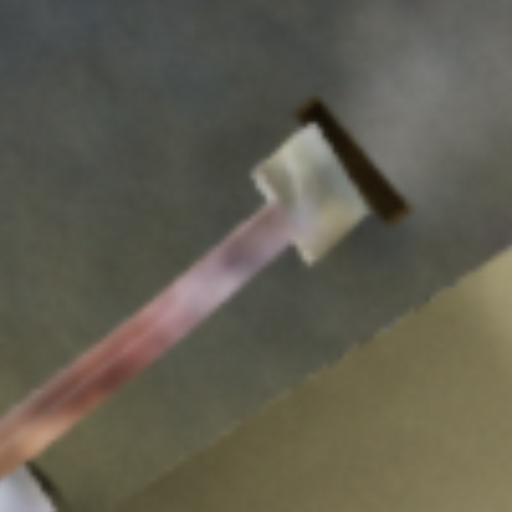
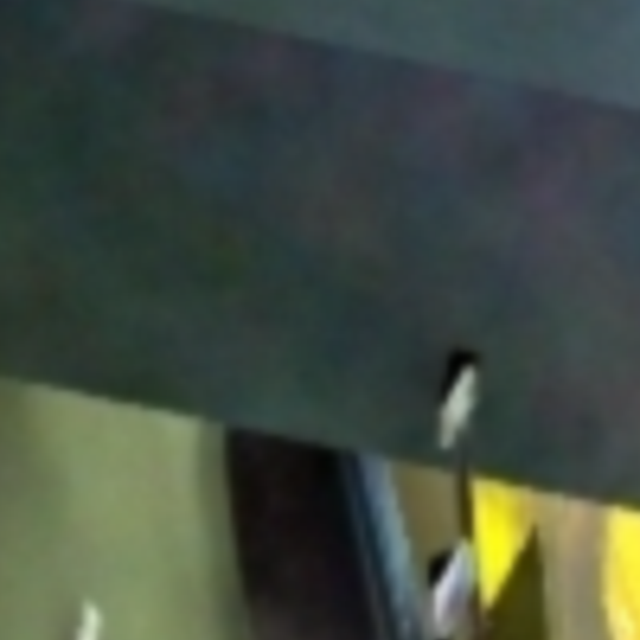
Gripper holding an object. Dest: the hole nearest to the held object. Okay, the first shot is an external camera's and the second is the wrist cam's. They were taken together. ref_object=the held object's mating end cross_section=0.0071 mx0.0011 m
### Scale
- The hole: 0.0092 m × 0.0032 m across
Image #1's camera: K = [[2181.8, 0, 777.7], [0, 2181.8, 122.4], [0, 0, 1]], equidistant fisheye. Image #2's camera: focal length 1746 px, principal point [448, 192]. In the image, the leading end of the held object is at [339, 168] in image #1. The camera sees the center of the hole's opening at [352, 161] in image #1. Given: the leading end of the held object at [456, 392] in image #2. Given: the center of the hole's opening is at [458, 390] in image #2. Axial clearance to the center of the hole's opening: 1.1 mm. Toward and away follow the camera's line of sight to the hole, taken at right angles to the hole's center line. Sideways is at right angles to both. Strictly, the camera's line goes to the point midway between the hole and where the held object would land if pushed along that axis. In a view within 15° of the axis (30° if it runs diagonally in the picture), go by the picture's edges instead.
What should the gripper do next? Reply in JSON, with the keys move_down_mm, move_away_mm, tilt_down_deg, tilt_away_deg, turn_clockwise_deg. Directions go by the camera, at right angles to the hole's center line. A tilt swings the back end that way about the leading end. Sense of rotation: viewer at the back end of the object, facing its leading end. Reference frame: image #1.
{"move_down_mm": 0.3, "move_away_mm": -0.2, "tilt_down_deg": 1, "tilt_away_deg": 5, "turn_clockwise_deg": -14}
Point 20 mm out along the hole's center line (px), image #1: [155, 338]
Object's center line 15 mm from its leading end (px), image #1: [197, 288]
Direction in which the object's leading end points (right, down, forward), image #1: [0.46, -0.48, 0.75]
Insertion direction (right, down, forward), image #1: [0.49, -0.53, 0.69]
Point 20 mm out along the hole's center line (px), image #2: [445, 487]
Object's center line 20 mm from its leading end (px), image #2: [460, 490]
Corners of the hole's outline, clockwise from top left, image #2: [452, 351], [481, 357], [464, 427], [436, 422]
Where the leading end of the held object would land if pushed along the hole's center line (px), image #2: [457, 387]
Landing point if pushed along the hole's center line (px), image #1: [349, 159]
